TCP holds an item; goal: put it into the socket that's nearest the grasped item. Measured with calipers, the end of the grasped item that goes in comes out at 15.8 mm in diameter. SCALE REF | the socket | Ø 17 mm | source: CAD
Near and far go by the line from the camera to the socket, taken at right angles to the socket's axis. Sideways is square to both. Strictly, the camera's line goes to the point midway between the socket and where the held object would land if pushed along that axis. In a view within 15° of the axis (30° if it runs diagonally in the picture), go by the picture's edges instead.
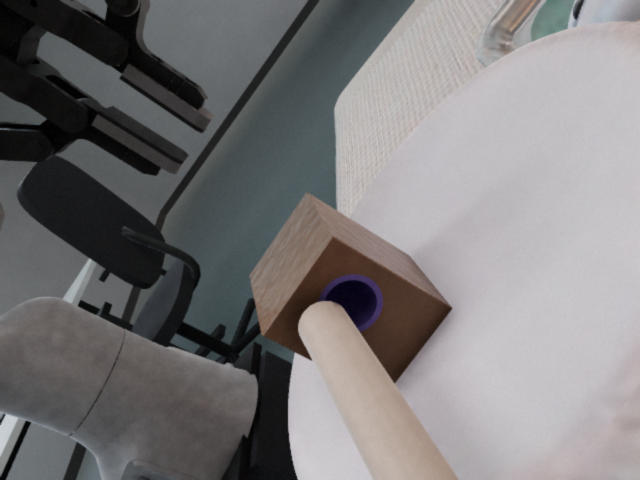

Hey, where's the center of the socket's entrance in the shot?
(350, 305)
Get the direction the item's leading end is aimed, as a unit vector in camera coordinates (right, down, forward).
[-0.29, -0.38, 0.88]
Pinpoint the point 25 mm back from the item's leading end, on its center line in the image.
(347, 365)
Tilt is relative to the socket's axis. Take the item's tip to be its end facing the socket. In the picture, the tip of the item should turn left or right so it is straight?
right
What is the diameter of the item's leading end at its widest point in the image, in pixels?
50
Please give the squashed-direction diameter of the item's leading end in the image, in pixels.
41
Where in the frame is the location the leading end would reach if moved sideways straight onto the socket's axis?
(352, 309)
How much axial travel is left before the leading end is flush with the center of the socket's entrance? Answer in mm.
3.0 mm
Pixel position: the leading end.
(321, 320)
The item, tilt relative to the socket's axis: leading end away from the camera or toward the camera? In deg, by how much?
4° toward
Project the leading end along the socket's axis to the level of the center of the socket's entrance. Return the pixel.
(319, 316)
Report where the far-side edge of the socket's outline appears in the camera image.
(359, 326)
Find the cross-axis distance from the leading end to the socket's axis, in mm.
10.3
